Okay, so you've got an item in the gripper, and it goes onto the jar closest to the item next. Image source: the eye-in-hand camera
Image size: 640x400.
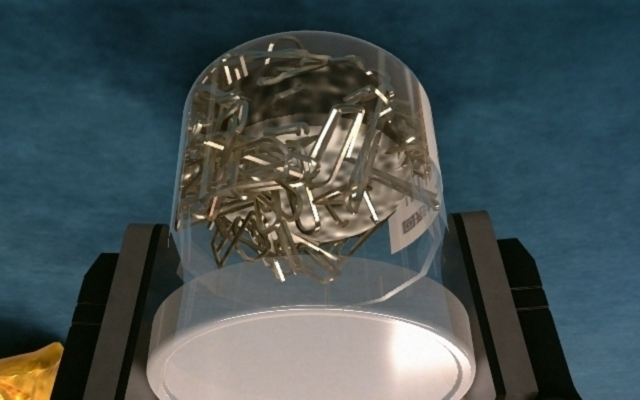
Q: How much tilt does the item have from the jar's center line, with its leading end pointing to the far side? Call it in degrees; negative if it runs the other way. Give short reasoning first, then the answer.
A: If it were straight, the item would be seen about 64° from end-on
It's seen about 64° from end-on
Its back end leans 64 - 64 = 0°
Final answer: 0
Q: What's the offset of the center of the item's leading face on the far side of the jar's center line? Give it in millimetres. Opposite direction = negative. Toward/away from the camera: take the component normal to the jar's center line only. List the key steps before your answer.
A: Leading end at (311, 339), jar at (309, 252)
Gap along the axis ≈ 17.3 mm
Pushed straight on, it lands at (309, 258)
Its miss has a component of 6.2 px to the far side
Scale that way ≈ 2.73 px/mm
Offset = 6.2 / 2.73 = 2.3 mm
Final answer: 2.3
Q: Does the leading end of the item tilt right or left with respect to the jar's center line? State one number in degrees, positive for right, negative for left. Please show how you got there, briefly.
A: Leading end at (311, 339)
10 mm back along its center line: (311, 391)
If it were straight, that would be at (312, 391)
The difference has a component of 0.8 px left
At about 5.72 px/mm, that's 0.8 / 5.72 = 0.1 mm
Its back end leans asin(0.1 / 10) = 1° that way, so its leading end points right
Final answer: 1
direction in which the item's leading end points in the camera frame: [-0.01, -0.80, 0.60]
